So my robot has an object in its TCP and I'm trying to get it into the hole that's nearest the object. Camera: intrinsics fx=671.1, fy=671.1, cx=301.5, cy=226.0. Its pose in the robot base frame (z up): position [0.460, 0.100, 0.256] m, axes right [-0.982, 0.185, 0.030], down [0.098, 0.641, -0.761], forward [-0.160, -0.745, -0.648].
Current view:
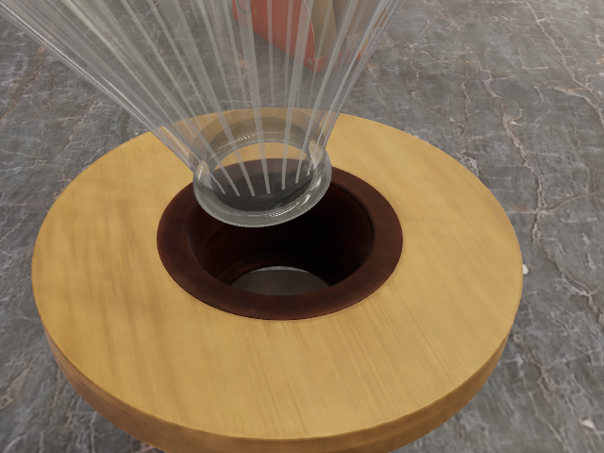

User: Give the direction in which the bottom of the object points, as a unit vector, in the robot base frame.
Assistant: [-0.15, -0.10, -0.98]
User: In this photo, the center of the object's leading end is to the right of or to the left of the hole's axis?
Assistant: left
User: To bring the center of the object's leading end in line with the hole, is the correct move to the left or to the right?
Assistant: right
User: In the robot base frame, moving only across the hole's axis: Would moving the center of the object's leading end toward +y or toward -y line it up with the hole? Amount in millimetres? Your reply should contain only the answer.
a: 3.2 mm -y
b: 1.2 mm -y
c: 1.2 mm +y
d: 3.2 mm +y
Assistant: d
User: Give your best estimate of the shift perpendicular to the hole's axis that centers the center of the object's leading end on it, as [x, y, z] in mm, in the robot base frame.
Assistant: [-3.9, 3.2, 0.0]
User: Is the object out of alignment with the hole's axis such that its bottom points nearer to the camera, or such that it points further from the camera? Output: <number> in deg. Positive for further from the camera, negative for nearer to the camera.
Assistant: 7
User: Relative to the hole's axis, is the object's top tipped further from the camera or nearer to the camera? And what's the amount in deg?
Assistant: nearer, 7 degrees
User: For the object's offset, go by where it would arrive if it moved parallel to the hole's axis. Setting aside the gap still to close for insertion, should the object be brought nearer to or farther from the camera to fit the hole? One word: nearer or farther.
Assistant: nearer
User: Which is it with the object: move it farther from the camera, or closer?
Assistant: Move it closer to the camera, 2.5 mm.
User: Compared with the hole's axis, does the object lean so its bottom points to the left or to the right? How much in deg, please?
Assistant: right, 8 degrees
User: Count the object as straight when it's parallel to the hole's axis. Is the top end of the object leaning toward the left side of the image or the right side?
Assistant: Left side
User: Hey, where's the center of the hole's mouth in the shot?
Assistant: [280, 227]
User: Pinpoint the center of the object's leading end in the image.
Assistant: [262, 178]
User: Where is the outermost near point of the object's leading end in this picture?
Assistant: [263, 229]
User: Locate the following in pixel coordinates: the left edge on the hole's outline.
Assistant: [187, 227]
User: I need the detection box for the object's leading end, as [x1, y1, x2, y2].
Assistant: [194, 133, 332, 229]
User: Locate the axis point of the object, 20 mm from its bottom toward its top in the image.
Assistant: [250, 112]
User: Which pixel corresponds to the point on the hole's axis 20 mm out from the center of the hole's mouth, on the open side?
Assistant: [281, 162]
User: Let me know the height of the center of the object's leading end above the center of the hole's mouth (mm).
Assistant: 13.5 mm
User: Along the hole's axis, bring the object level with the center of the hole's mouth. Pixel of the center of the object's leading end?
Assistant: [263, 221]
